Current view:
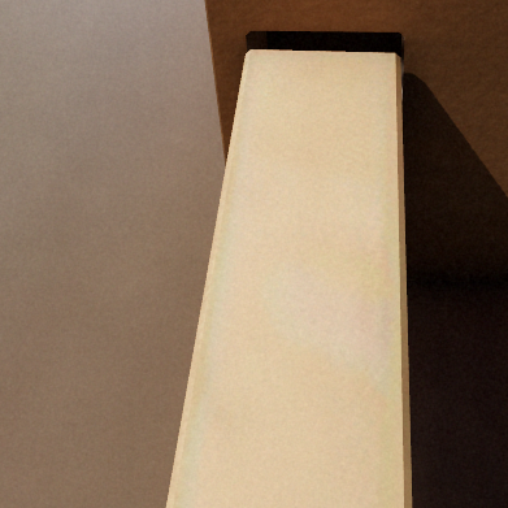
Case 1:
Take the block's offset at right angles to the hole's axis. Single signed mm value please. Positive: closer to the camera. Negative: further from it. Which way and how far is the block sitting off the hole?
-2.1
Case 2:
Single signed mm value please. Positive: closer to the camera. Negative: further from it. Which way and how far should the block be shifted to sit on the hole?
2.1
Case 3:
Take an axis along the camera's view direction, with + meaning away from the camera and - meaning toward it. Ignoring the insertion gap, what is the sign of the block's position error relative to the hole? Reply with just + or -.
+
